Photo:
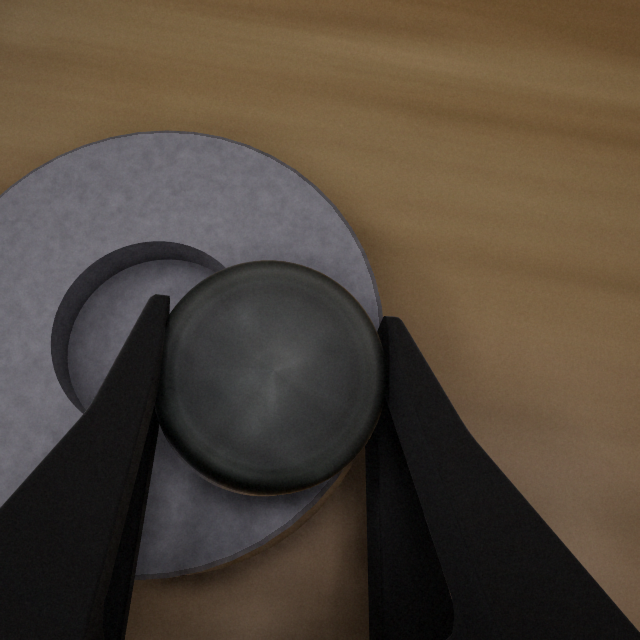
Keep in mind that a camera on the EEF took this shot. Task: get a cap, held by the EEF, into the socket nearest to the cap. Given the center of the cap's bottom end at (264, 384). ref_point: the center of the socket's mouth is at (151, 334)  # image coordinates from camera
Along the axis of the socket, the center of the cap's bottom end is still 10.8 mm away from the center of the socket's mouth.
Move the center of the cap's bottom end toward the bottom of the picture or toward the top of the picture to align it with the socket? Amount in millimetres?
up, 13.2 mm
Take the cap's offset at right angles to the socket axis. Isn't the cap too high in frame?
No
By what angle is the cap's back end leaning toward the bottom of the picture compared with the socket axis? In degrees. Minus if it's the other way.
+4
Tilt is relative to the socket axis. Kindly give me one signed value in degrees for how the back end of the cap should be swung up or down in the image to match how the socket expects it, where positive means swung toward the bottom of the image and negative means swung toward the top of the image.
-4°
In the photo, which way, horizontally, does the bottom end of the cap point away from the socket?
Left
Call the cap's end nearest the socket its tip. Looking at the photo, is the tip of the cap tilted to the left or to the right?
To the left.
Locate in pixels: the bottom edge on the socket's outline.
(145, 435)
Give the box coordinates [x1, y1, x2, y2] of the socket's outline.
[50, 241, 252, 434]
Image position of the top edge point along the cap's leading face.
(267, 280)
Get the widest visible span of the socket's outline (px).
205 px
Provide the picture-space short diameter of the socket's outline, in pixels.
189 px
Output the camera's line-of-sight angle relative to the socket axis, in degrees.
20 degrees
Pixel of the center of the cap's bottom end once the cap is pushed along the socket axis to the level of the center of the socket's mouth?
(268, 395)
